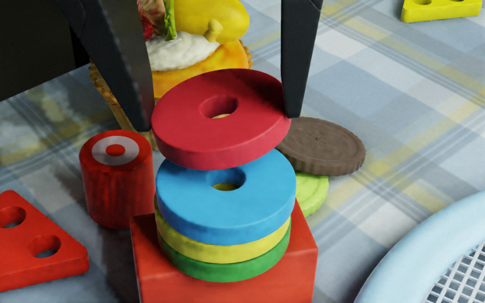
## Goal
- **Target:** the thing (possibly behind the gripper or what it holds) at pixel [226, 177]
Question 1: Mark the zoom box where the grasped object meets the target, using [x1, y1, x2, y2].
[110, 20, 370, 280]
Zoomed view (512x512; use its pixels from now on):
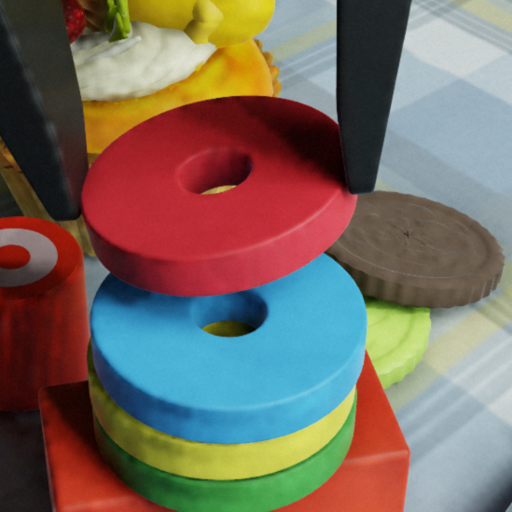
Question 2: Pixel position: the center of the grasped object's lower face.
[223, 209]
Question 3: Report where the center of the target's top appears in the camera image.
[229, 309]
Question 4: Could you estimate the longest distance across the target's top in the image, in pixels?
278
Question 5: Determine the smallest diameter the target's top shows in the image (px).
182
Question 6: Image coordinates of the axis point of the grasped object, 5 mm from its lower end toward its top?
[217, 184]
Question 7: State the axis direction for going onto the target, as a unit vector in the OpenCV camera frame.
[-0.02, 0.78, 0.62]
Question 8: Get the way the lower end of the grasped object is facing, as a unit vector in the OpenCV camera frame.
[0.17, 0.77, 0.62]
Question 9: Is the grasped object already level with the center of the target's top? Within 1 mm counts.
no
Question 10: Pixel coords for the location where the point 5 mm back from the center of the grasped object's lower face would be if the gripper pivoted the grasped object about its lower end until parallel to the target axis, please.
[223, 184]
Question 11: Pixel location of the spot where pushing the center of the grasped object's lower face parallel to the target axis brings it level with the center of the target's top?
[223, 255]
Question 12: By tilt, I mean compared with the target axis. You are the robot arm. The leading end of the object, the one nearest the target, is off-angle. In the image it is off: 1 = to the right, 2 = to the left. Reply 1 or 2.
1
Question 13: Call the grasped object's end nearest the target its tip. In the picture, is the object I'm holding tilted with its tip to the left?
No
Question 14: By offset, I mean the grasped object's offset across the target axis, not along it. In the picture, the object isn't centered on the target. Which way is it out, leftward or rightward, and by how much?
Leftward, 0.9 mm
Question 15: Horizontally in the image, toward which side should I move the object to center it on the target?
The right.
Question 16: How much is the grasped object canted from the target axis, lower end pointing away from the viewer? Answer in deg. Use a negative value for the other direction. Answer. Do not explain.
-0.1
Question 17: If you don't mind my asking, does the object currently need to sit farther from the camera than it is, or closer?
closer
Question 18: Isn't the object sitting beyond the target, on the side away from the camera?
Yes
